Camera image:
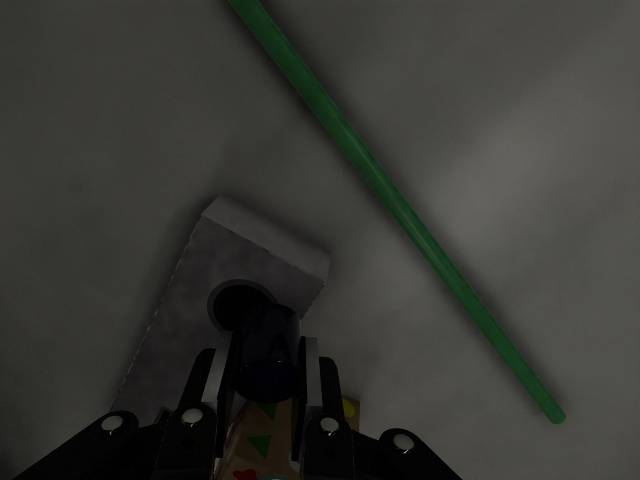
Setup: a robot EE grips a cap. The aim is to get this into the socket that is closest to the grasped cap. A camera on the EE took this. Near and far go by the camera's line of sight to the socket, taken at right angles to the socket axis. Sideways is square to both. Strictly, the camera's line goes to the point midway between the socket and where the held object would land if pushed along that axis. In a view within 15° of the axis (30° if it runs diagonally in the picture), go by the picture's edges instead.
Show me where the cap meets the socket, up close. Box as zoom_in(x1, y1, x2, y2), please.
zoom_in(180, 220, 380, 420)
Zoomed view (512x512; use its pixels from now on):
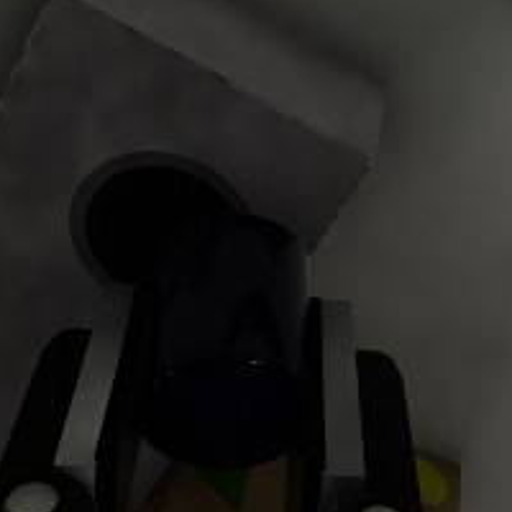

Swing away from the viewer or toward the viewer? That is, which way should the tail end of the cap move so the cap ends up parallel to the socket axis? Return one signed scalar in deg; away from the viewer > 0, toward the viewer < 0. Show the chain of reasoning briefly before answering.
Leading end at (233, 267)
20 mm back along its center line: (226, 377)
If it were straight, that would be at (202, 358)
The difference has a component of 11.7 px away from the viewer
At about 5.87 px/mm, that's 11.7 / 5.87 = 2.0 mm
Its tail end leans asin(2.0 / 20) = 6° that way, so its leading end points toward the viewer
Answer: -6

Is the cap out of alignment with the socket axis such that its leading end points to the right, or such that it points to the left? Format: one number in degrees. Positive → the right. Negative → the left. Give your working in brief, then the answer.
Leading end at (233, 267)
20 mm back along its center line: (226, 377)
If it were straight, that would be at (202, 358)
The difference has a component of 29.9 px to the right
At about 7.58 px/mm, that's 29.9 / 7.58 = 3.9 mm
Its tail end leans asin(3.9 / 20) = 11° that way, so its leading end points to the left
Answer: -11

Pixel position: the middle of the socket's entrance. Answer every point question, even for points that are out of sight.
(163, 235)

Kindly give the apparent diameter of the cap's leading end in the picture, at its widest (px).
152

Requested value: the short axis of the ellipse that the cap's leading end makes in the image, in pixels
108

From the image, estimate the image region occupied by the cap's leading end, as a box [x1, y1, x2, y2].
[157, 211, 308, 319]

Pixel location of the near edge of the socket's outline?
(186, 172)

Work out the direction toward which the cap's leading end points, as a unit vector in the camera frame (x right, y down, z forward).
[-0.05, -0.56, 0.83]

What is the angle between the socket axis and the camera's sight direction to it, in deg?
37

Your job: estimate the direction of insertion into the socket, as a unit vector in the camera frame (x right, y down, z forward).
[0.09, -0.41, 0.91]

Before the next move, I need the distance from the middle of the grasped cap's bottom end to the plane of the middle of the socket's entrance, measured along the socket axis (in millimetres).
6.7

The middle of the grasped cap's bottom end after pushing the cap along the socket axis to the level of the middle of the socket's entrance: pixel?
(242, 242)

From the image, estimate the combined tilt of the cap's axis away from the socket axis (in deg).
13
